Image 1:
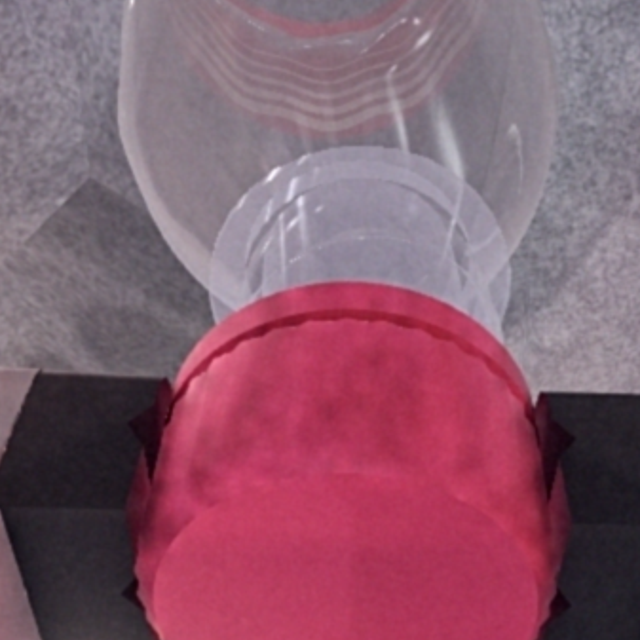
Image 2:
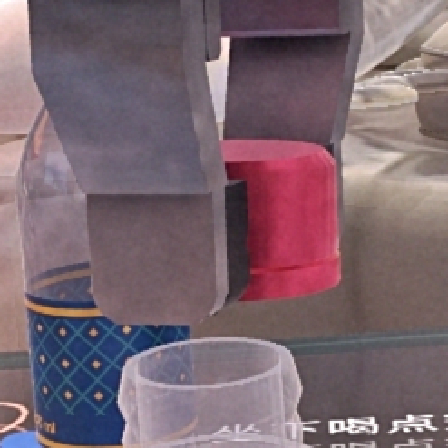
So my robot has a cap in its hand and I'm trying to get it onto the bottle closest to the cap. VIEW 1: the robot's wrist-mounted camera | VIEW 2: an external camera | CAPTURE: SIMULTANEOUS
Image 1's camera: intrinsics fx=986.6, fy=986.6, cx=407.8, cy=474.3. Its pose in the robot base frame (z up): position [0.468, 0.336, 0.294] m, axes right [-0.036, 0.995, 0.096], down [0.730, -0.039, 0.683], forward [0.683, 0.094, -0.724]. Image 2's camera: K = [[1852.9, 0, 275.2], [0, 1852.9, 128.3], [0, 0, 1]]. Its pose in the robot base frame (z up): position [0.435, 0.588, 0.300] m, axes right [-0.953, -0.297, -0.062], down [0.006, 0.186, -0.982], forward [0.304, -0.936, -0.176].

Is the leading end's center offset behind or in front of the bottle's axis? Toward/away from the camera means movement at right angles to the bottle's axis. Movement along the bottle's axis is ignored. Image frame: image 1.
In front
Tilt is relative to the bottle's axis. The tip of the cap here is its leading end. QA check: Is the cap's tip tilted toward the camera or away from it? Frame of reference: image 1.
The tip is tilted 2° away from the camera.
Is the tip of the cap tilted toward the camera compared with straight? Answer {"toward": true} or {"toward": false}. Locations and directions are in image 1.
{"toward": false}
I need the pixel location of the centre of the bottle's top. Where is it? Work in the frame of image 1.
(372, 391)
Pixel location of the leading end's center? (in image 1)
(353, 440)
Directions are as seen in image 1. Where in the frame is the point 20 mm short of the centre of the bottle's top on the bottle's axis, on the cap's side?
(389, 542)
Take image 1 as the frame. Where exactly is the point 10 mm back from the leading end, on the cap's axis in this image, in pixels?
(350, 522)
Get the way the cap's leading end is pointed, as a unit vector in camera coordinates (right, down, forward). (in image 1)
[-0.02, -0.67, 0.74]
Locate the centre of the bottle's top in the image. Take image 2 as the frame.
(207, 362)
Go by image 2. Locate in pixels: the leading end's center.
(234, 280)
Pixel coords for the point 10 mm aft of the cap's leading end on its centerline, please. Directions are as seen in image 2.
(233, 213)
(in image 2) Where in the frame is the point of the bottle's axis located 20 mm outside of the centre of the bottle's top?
(198, 230)
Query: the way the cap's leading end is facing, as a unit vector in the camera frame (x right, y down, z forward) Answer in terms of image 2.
[0.02, 0.99, 0.11]
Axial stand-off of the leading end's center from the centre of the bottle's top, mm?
11.8 mm
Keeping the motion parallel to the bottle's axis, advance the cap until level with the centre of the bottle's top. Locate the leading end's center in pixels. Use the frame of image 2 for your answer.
(240, 357)
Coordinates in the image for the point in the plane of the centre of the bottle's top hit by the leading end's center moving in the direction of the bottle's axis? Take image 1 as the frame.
(346, 357)
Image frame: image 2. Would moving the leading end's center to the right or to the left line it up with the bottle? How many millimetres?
4.8 mm left
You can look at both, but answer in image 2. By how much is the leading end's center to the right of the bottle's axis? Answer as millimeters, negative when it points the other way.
4.8
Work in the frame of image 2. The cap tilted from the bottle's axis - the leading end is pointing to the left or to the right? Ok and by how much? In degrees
3° left
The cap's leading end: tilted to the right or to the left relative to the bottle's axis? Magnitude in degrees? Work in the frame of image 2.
3° left
